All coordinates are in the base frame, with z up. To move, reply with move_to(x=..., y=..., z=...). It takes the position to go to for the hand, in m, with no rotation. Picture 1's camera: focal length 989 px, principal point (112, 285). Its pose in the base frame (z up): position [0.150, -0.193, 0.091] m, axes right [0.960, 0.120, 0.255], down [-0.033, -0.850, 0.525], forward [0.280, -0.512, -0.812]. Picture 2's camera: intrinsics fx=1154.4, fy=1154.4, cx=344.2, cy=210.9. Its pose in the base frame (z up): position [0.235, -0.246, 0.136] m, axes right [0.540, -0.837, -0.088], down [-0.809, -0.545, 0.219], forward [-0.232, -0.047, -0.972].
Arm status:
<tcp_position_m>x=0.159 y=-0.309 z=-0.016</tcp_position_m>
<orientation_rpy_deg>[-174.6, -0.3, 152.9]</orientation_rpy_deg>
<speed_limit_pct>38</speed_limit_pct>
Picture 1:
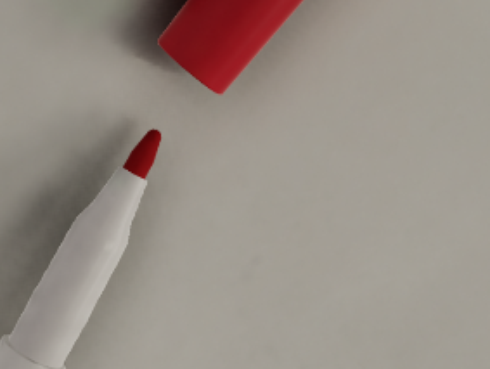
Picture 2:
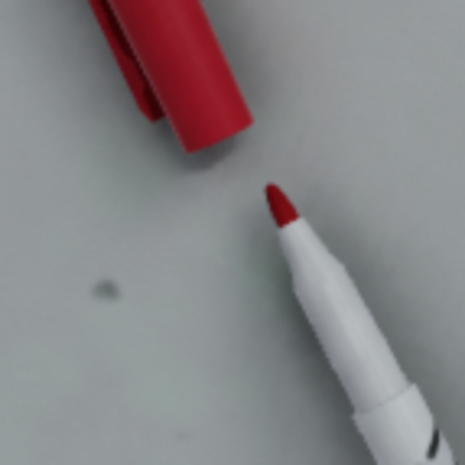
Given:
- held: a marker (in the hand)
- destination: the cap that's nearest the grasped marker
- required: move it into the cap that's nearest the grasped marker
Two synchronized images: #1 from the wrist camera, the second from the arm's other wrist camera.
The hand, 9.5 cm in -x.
move_to(x=0.064, y=-0.309, z=-0.016)
